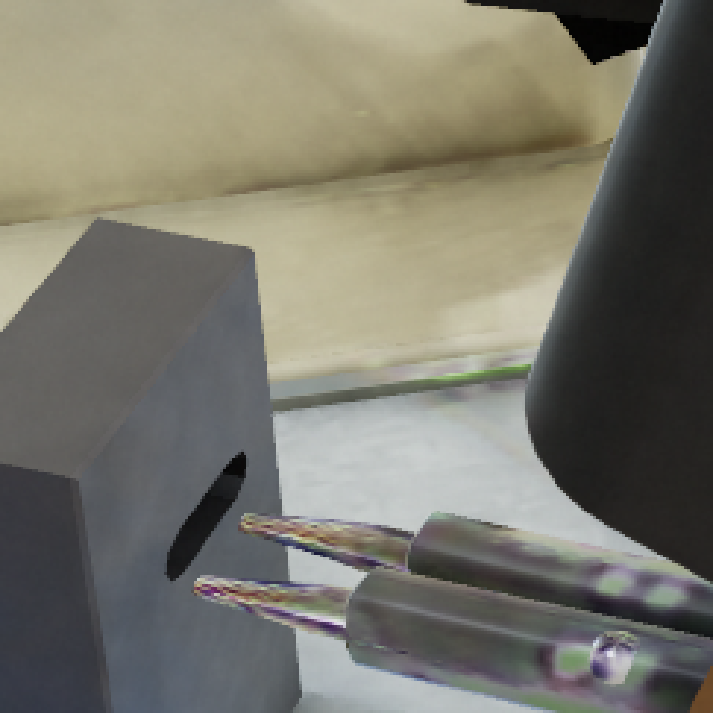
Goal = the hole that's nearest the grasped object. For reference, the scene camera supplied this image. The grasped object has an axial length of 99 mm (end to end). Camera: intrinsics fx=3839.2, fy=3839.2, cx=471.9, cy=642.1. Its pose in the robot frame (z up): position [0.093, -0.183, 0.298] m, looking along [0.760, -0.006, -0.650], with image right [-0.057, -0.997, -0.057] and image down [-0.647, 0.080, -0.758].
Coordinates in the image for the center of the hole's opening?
[207, 516]

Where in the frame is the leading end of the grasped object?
[218, 552]

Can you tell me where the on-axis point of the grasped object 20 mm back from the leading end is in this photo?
[414, 597]

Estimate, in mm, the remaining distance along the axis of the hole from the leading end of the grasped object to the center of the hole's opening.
6.8 mm

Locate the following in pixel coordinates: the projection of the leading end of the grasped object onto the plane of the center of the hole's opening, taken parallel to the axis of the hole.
[152, 537]

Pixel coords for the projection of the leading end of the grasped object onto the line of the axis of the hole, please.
[271, 530]

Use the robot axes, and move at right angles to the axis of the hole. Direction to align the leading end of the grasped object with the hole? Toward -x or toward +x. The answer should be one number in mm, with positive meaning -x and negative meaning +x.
-9.6

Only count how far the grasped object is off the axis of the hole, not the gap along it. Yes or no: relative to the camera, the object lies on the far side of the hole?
No

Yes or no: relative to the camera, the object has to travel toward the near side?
No

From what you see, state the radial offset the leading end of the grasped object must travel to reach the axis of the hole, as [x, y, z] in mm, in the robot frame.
[9.6, -4.6, -5.5]

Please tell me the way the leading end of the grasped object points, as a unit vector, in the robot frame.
[0.44, 0.90, 0.01]

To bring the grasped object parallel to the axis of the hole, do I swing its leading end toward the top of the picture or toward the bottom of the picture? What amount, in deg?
0 deg

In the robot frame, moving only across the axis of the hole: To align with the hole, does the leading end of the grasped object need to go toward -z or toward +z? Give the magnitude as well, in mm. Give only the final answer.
5.5 mm -z

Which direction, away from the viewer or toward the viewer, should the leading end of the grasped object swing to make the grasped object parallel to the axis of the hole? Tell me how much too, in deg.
0 deg
